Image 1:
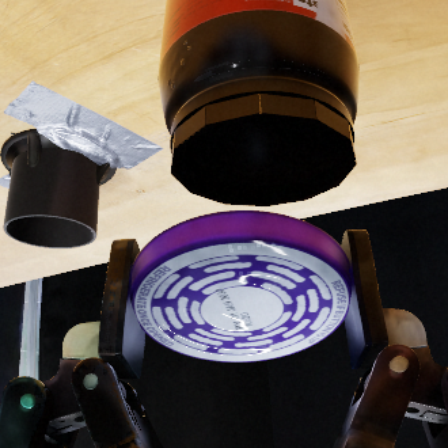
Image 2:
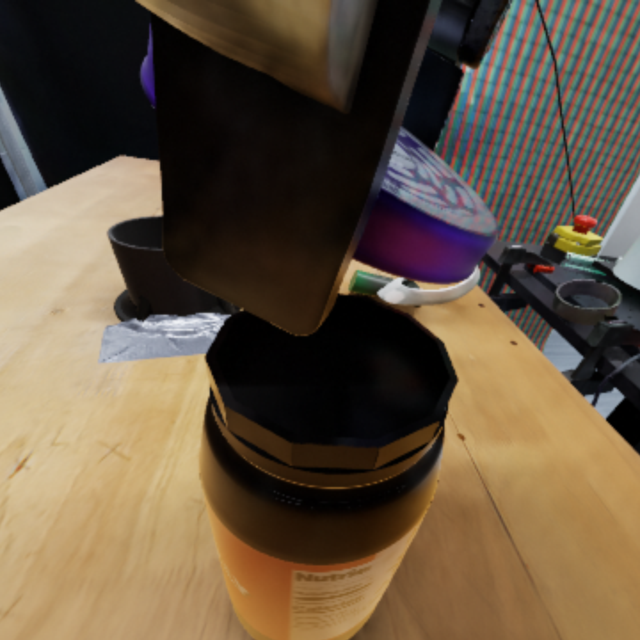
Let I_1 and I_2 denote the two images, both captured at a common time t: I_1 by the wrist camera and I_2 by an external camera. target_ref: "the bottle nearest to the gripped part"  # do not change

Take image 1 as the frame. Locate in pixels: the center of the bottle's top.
[264, 168]
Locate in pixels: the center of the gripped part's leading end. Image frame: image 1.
[241, 287]
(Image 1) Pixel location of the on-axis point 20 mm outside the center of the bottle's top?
[267, 226]
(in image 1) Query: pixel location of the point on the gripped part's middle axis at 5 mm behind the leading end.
[241, 301]
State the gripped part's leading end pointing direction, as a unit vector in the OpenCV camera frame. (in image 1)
[-0.06, -0.76, 0.65]
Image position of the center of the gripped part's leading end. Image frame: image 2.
[342, 171]
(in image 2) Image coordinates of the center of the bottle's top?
[338, 348]
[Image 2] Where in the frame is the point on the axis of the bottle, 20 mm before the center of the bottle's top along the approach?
[348, 272]
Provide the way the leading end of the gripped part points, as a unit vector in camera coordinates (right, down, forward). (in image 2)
[-0.50, 0.62, 0.60]
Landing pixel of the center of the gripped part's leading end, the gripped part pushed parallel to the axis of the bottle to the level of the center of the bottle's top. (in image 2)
[326, 324]
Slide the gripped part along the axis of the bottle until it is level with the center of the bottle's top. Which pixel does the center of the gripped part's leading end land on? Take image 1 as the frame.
[237, 179]
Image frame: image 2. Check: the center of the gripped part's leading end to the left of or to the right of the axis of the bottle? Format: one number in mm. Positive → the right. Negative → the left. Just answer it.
-3.7
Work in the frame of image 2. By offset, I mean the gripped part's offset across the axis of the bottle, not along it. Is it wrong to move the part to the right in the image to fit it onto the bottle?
No
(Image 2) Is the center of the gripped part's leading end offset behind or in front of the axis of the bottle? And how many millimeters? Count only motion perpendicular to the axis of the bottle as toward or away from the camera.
behind, 10.0 mm
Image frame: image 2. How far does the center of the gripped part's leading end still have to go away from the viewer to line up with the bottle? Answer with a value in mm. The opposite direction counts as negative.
-10.0
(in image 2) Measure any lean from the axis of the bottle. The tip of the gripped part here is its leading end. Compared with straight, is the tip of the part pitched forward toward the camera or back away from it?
The tip is pitched back away from the camera.
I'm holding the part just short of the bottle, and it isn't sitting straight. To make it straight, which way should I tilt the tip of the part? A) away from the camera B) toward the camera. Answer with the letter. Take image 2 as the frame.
B
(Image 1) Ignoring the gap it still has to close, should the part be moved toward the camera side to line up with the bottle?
Yes
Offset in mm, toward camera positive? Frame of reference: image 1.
-6.2 mm
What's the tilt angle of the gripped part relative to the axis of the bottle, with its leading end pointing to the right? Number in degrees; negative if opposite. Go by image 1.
-1
